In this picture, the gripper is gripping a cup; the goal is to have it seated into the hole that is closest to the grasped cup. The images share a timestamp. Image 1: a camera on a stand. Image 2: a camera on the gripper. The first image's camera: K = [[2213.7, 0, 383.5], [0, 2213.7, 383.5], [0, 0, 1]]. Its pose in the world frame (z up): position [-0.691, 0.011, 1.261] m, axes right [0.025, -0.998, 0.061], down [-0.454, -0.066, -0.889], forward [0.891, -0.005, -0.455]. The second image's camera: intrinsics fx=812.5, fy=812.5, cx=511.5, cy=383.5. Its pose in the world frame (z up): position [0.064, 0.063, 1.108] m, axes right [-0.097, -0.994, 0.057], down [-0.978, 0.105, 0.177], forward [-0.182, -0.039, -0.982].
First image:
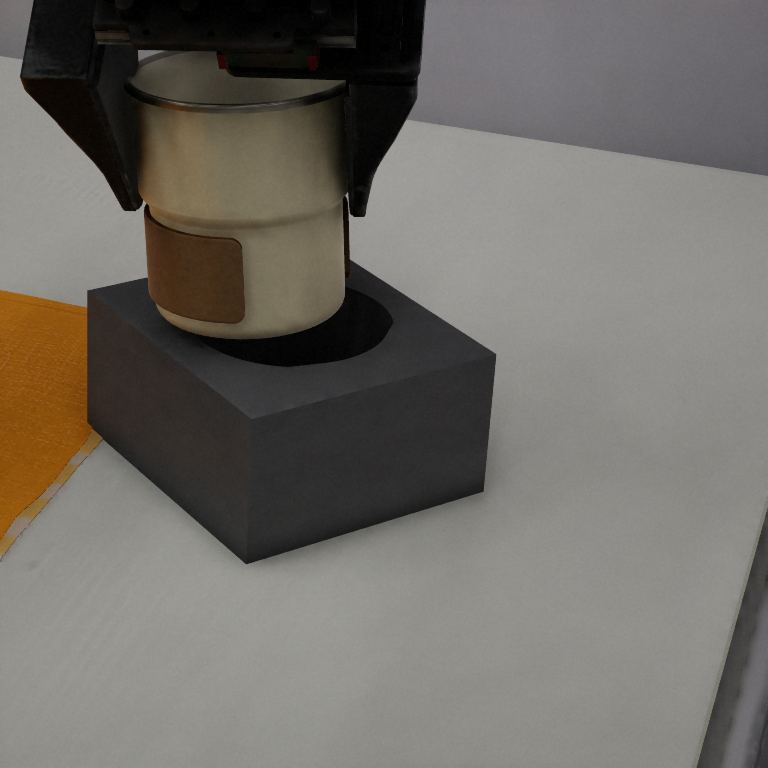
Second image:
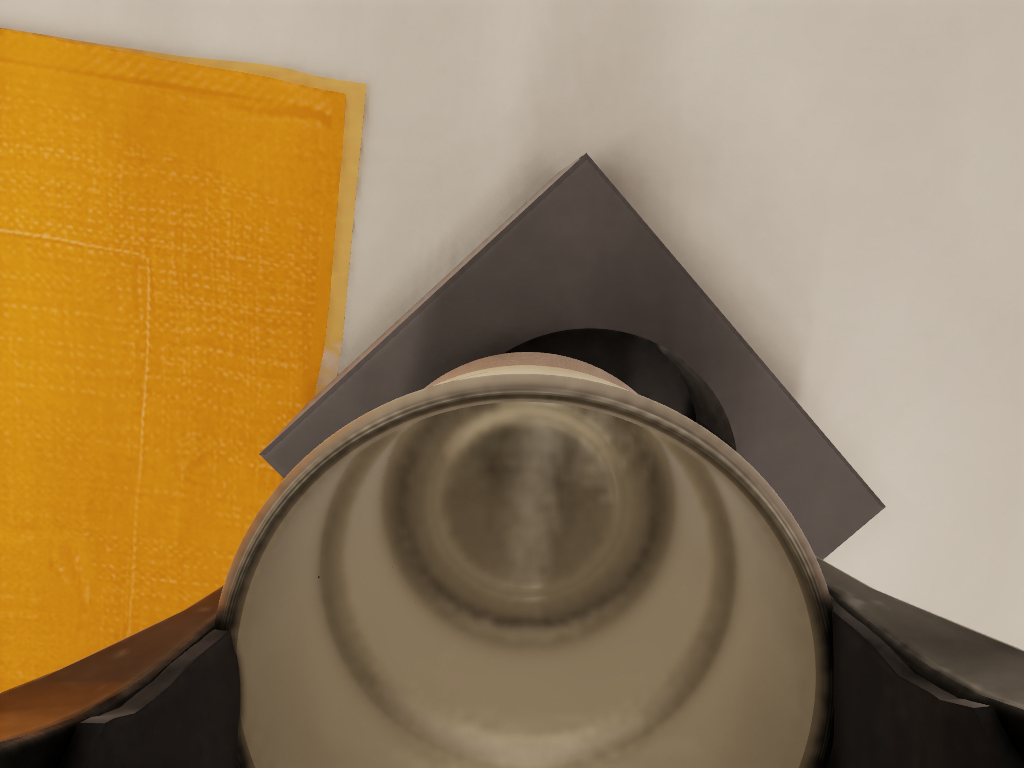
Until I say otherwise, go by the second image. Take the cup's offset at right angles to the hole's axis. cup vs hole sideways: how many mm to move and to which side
14.2 mm, right
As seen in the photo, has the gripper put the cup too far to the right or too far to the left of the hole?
It has put it too far to the left.
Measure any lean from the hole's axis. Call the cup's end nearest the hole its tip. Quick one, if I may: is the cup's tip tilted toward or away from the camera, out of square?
Away
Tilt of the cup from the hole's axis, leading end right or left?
right
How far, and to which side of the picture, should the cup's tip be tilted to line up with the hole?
4° to the left
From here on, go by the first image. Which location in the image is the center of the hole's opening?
(291, 320)
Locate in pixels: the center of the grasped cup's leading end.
(250, 307)
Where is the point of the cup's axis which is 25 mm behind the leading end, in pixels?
(247, 239)
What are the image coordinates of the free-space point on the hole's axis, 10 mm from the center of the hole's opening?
(292, 294)
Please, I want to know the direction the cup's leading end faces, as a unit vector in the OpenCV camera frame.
[0.01, 0.91, 0.41]
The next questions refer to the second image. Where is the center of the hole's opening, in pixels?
(586, 482)
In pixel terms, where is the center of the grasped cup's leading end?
(527, 501)
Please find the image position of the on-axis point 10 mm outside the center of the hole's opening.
(592, 495)
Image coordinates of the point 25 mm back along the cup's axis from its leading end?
(526, 537)
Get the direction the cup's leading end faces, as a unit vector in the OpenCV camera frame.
[0.02, -0.14, 0.99]
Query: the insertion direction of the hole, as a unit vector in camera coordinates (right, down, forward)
[-0.06, -0.18, 0.98]
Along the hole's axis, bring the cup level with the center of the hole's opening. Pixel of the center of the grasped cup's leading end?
(525, 494)
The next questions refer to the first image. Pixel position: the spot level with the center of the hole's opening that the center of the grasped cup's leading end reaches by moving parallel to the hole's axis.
(250, 319)
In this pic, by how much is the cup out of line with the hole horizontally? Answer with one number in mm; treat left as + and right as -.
+14.3 mm
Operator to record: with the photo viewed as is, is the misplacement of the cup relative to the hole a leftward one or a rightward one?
Leftward
